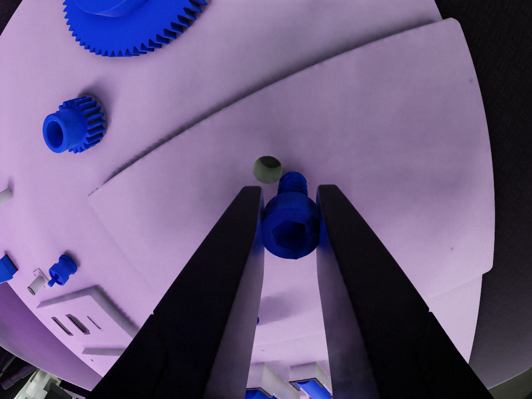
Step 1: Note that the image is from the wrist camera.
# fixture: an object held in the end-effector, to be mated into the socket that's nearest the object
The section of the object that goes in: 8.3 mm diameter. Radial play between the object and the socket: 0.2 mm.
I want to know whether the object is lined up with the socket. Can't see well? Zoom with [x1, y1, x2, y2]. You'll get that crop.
[230, 130, 360, 260]
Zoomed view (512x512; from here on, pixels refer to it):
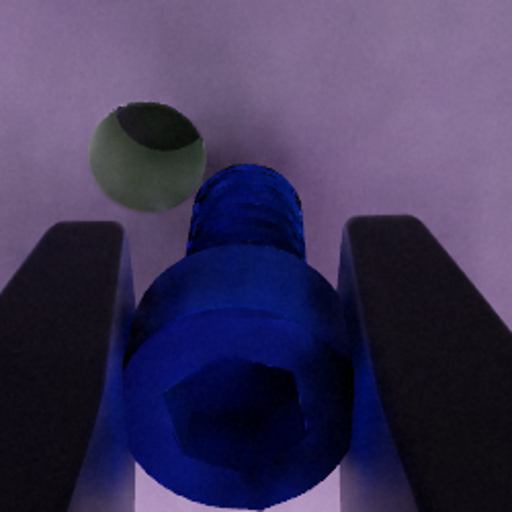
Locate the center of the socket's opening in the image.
[146, 158]
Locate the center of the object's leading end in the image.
[247, 212]
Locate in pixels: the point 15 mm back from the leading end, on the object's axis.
[240, 304]
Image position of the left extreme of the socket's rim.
[89, 148]
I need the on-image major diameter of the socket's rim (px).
116
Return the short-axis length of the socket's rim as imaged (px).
107
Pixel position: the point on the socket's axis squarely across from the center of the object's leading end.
[142, 172]
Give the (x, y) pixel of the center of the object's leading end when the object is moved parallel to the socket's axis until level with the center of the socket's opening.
[248, 197]
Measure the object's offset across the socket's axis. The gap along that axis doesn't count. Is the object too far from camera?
Yes
